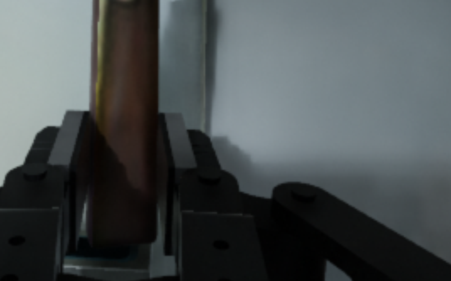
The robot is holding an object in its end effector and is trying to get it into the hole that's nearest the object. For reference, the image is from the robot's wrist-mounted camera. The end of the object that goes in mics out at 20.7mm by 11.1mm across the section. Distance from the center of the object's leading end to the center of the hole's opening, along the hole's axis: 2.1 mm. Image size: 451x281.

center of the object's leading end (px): [121, 240]
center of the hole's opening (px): [94, 247]
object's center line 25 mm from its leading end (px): [123, 159]
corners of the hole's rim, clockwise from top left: [62, 236], [131, 240], [128, 259], [54, 255]
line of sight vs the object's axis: 63°
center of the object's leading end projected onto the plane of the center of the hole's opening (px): [121, 247]
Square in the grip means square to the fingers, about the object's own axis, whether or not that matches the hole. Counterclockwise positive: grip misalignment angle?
+13°
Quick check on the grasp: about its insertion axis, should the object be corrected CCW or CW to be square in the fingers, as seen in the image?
CW
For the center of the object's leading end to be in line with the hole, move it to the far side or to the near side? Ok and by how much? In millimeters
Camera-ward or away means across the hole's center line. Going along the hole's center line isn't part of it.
0.0 mm
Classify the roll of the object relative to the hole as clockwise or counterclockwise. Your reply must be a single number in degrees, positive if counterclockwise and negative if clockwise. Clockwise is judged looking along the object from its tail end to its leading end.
18
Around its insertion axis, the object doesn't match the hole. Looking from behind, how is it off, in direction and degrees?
Counter-clockwise by 18°
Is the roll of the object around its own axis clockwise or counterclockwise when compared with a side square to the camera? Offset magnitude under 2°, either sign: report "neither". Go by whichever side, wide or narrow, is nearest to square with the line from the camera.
counterclockwise
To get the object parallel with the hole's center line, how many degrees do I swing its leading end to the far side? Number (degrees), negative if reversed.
-1
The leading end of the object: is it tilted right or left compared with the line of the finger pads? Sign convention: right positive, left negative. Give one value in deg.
0
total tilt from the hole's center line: 1°
